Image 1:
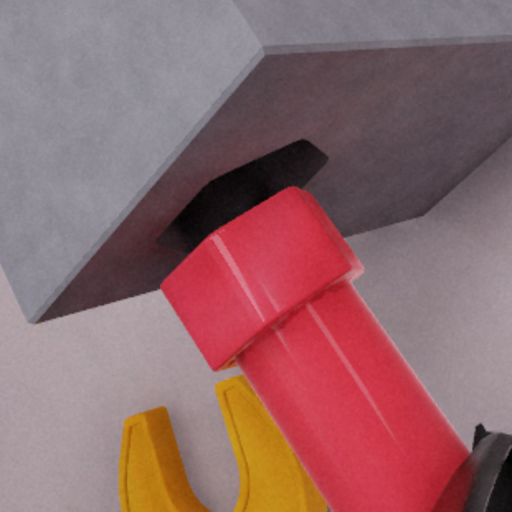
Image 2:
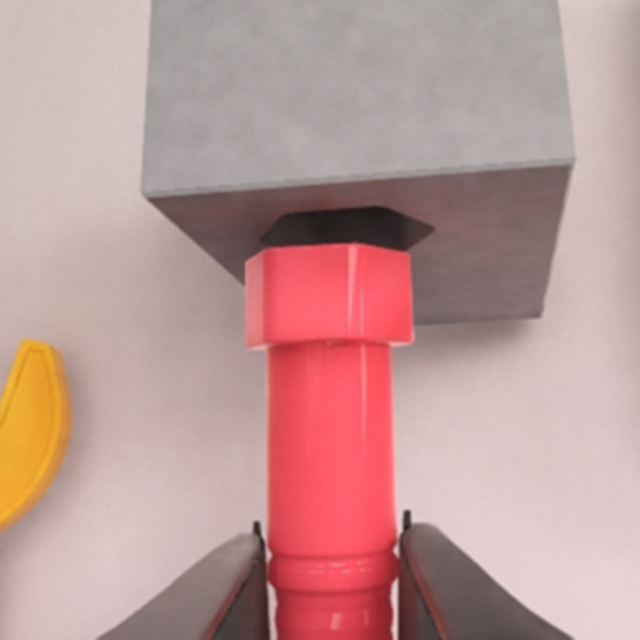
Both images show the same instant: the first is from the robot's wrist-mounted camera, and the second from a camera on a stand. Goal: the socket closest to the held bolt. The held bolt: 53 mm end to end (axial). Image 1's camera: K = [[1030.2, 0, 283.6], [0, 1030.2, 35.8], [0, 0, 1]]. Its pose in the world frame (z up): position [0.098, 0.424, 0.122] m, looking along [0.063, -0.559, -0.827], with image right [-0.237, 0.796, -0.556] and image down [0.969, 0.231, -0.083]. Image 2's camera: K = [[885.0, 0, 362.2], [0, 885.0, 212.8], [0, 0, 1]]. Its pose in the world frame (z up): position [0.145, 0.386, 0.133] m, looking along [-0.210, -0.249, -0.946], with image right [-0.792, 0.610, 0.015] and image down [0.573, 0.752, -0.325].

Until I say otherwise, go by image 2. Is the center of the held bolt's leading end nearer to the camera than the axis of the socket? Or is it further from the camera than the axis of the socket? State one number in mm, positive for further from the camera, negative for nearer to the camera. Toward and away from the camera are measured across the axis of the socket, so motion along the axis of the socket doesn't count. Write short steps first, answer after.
Image 2: leading end at [326, 257], socket at [346, 235]
Image 1: leading end at [237, 237], socket at [245, 199]
Let g be the gap along the axis, d the offset away from image 2's camera, and s the offset to the right in image 2
s ≈ -2.6 mm
In image 2 it looks 2.7 mm out along the axis: 0.95 g + 0.3 d = 2.7
In image 1 it looks -3.0 mm across the axis (right is positive): 0.52 d + 0.85 s = -3.0
Solving: g = 3.3 mm, d = -1.5 mm
Final answer: -1.5
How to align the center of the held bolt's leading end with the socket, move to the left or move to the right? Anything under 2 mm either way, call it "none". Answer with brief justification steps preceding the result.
Leading end at [326, 257], socket at [346, 235]
Gap along the axis ≈ 3.4 mm
Pushed straight in, it lands at [326, 231]
Its miss has a component of 20.4 px to the left
Scale that way ≈ 7.9 px/mm
Offset = 20.4 / 7.9 = 2.6 mm
Final answer: right
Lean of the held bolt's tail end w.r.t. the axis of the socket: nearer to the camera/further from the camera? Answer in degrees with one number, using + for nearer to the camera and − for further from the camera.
-7
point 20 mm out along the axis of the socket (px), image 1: [337, 353]
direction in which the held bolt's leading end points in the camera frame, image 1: [-0.57, -0.76, 0.32]
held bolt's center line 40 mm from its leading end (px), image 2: [333, 601]
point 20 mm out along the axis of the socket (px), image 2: [350, 393]
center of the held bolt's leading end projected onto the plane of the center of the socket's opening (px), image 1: [222, 213]
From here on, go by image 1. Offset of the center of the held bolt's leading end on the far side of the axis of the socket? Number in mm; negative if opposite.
0.0
